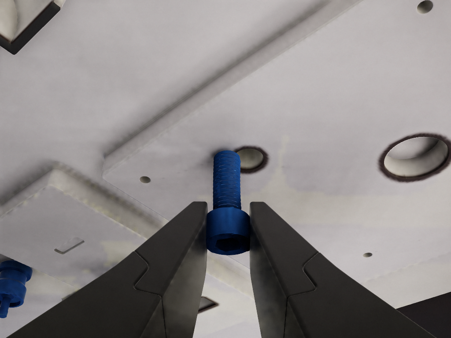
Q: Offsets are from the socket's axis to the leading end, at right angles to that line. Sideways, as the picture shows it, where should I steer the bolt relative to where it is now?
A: Further right

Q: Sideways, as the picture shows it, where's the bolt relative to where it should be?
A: Too far left

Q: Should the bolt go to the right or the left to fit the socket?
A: It should go to the right.

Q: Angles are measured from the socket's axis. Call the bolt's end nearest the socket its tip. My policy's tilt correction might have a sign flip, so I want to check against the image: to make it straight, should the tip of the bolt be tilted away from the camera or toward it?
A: The tip should be tilted away from the camera.

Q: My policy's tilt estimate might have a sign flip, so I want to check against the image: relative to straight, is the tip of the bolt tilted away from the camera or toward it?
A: The tip is tilted toward the camera.

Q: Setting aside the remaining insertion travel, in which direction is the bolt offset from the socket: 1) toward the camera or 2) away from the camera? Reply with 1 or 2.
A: 1

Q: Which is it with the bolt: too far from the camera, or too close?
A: Too close to the camera, 2.0 mm.
